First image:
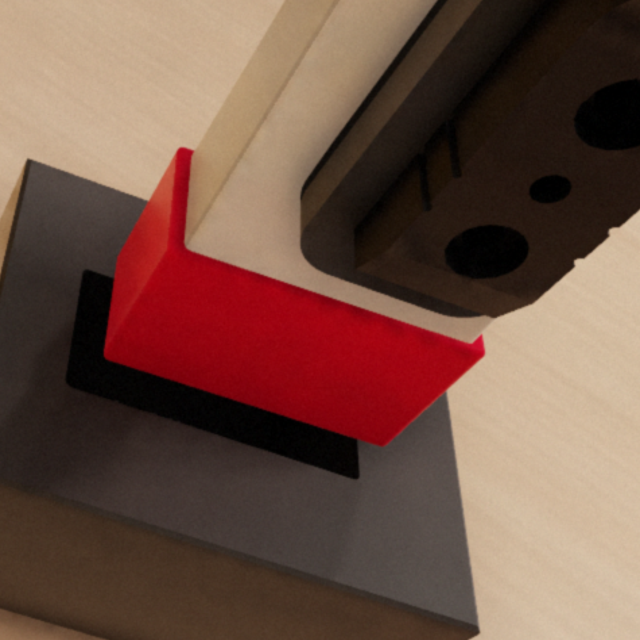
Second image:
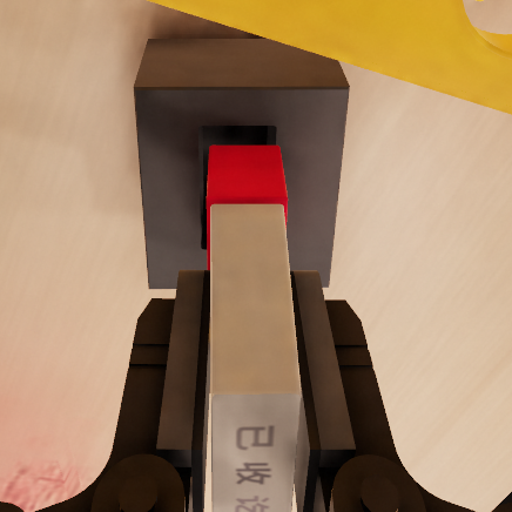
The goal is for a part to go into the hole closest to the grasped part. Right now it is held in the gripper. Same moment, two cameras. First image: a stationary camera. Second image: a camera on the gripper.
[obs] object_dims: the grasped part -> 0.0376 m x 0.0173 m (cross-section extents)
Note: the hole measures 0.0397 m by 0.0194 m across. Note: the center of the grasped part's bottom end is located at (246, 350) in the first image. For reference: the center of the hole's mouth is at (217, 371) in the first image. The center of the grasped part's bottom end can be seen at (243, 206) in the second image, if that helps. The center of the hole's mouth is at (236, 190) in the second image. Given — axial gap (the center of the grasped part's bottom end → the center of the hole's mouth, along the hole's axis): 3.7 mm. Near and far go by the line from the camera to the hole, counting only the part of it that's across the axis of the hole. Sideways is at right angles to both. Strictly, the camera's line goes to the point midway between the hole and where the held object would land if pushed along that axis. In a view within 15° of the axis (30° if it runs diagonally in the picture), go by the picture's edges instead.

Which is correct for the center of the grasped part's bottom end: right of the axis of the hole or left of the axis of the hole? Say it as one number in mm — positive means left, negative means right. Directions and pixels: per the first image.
-1.2
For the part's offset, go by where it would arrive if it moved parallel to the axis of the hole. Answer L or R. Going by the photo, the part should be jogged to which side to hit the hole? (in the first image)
L
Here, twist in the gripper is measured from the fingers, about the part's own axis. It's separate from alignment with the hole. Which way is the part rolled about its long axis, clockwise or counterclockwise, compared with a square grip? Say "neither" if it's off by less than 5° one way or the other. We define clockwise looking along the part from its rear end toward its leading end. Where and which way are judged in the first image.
neither
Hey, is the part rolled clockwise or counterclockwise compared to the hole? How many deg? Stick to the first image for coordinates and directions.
0°
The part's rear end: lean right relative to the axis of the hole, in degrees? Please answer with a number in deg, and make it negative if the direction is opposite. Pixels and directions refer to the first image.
-1
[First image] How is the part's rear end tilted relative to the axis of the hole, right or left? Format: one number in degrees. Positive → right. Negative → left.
-1
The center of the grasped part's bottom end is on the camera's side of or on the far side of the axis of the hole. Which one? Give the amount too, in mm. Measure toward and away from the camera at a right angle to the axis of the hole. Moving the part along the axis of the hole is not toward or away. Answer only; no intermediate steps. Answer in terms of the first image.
2.5 mm to the far side
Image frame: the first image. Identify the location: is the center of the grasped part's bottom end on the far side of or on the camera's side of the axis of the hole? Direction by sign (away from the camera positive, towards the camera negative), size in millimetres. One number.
2.5
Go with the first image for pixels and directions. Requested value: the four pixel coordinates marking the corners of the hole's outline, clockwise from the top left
(83, 267), (352, 359), (359, 481), (64, 384)
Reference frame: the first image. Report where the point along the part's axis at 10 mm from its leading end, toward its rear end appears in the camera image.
(283, 304)
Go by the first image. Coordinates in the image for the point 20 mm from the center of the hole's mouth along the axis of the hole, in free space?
(294, 277)
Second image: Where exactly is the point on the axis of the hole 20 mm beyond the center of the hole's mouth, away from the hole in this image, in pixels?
(238, 245)
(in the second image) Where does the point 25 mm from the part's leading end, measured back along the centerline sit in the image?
(246, 279)
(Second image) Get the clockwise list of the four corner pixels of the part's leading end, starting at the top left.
(209, 144), (280, 144), (274, 263), (210, 263)
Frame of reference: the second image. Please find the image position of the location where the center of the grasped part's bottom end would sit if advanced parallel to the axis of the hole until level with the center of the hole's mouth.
(243, 197)
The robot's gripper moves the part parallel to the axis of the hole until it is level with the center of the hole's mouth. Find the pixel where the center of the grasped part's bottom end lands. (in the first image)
(233, 366)
